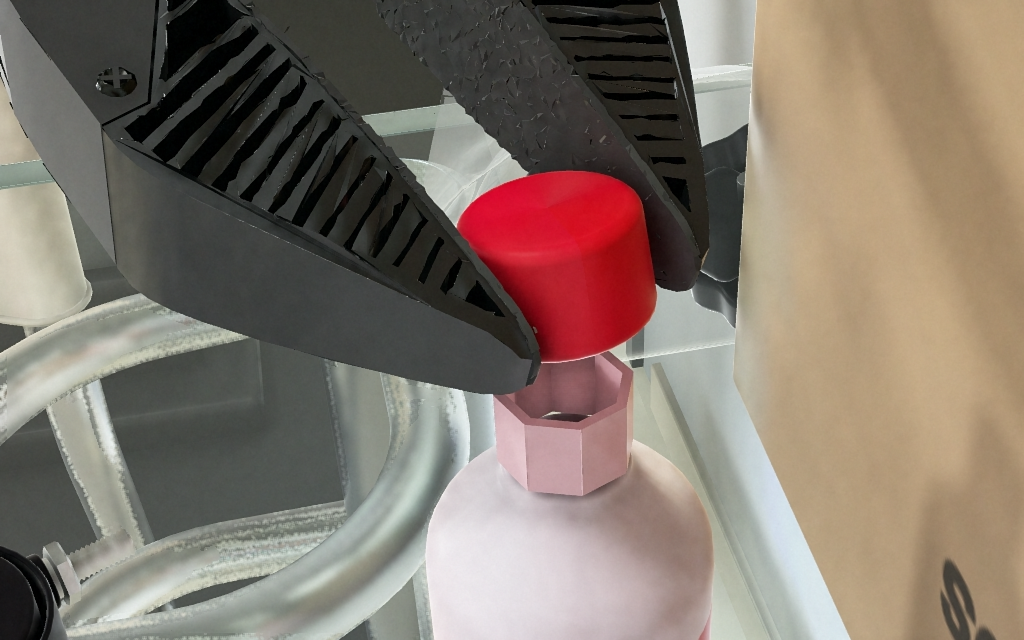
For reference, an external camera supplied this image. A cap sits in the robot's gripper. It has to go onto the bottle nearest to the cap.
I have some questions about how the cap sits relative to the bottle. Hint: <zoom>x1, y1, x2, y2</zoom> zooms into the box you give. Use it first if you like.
<zoom>360, 110, 720, 470</zoom>
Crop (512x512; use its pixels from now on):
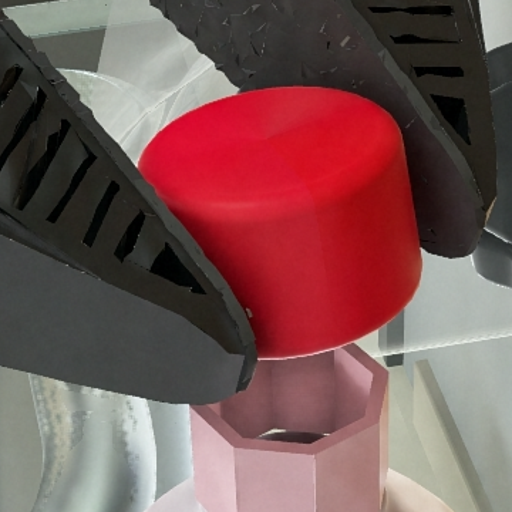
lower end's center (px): (290,294)

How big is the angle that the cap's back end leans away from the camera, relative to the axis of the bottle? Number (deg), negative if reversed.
8

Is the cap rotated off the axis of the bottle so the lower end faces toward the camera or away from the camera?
toward
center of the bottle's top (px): (291,387)
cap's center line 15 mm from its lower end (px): (266,145)

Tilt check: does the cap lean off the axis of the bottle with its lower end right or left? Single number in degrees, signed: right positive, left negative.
6

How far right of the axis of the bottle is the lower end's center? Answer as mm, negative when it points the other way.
0.3
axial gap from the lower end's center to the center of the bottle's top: 11.2 mm
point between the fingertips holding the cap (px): (362,302)
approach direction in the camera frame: [0.05, 0.79, 0.62]
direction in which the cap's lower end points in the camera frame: [0.15, 0.85, 0.50]
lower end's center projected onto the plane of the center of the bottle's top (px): (294,388)
